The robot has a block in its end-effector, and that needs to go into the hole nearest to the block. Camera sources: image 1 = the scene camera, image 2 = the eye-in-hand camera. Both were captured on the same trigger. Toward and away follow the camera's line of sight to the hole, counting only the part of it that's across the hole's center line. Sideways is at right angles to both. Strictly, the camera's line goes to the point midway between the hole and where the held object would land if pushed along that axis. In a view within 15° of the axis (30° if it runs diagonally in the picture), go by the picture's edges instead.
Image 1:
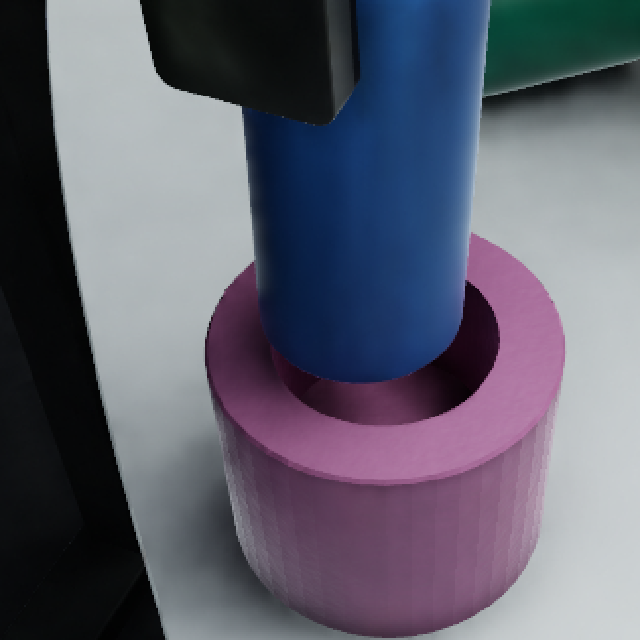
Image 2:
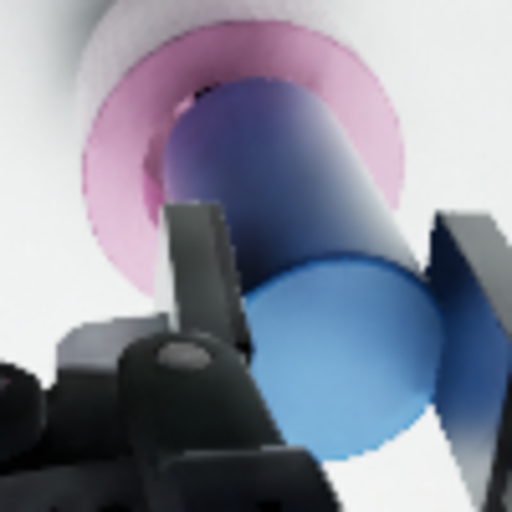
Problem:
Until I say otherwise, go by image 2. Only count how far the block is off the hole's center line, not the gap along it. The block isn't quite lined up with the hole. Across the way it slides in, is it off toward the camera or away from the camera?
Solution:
toward
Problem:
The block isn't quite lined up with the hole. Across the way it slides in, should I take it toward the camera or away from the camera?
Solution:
away
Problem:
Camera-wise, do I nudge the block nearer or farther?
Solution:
farther
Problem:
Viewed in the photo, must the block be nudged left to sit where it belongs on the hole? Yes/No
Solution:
Yes
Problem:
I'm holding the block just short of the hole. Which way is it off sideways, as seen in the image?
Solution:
Right.
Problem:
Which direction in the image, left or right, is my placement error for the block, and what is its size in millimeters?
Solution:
Right, 2 mm
